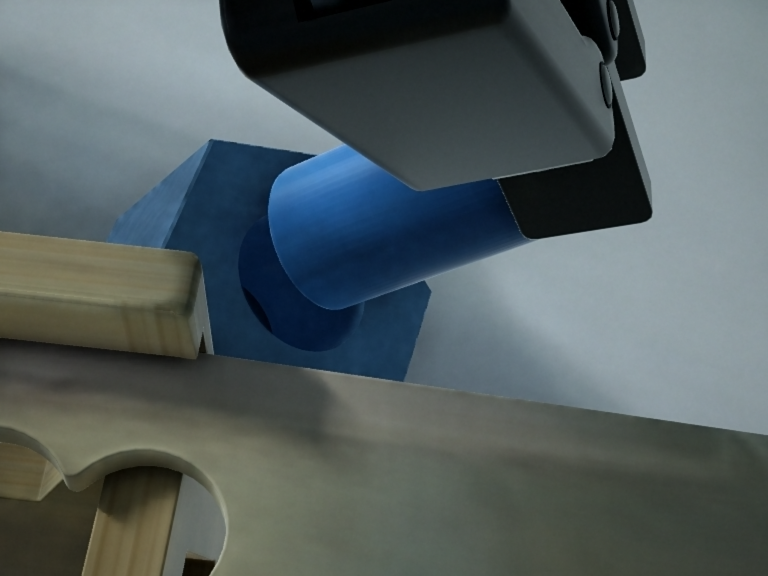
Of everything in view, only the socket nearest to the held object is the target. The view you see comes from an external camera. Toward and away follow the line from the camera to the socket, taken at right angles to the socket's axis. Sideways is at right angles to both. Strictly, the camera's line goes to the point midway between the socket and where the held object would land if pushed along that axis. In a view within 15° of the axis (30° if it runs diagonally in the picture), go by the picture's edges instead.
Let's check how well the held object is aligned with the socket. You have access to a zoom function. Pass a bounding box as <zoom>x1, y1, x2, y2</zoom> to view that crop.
<zoom>110, 60, 510, 460</zoom>
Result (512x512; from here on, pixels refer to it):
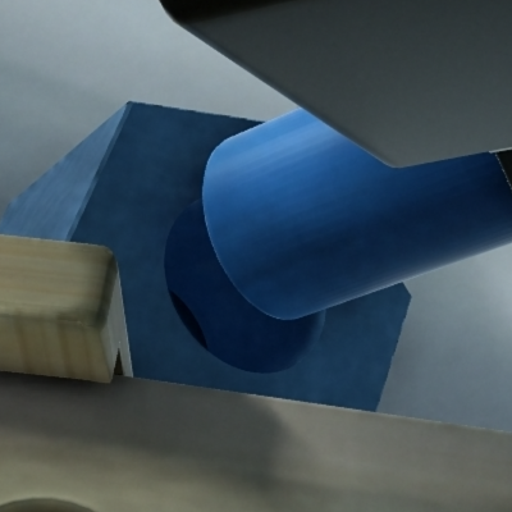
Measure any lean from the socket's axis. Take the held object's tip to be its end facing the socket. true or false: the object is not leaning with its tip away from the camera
true
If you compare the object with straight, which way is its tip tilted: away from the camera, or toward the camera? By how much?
Toward the camera, 16.1 degrees
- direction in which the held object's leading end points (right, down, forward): [-0.82, 0.29, 0.50]
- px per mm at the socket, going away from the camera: 5.0
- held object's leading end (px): x=259, y=229
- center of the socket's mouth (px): x=247, y=281
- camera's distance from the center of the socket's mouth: 26.5 cm
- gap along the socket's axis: 8.3 mm
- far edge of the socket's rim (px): x=306, y=242
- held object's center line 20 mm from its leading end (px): x=370, y=187
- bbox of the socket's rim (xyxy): [164, 193, 325, 372]
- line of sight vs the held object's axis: 57.9°
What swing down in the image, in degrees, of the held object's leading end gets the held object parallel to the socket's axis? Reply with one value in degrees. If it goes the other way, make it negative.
+10.4
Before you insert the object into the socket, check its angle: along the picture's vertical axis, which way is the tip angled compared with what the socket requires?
Up
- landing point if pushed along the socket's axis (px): x=229, y=250
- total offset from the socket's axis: 5.5 mm
